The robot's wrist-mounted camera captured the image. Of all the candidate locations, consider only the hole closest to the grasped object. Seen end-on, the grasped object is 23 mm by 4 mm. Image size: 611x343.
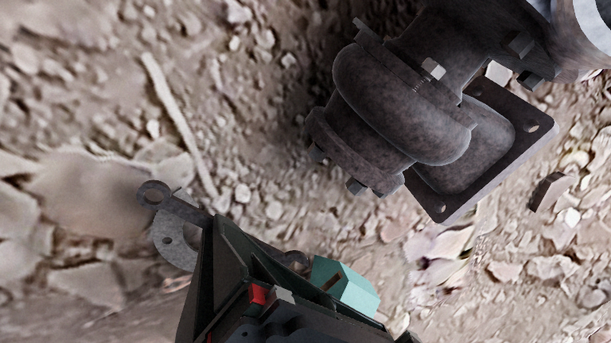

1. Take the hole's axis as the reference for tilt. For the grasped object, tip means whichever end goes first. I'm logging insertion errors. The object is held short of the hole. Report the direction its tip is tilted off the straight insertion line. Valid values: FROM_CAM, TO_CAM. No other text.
TO_CAM
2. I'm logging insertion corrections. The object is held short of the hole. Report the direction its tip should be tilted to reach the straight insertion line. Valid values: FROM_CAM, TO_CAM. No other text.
FROM_CAM
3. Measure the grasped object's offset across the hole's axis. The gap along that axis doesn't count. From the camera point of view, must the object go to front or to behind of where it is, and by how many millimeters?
To behind, 5.8 mm
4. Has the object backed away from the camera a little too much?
No
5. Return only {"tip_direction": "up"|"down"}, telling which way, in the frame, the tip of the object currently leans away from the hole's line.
{"tip_direction": "up"}
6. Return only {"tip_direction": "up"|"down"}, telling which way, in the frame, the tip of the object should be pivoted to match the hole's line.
{"tip_direction": "down"}
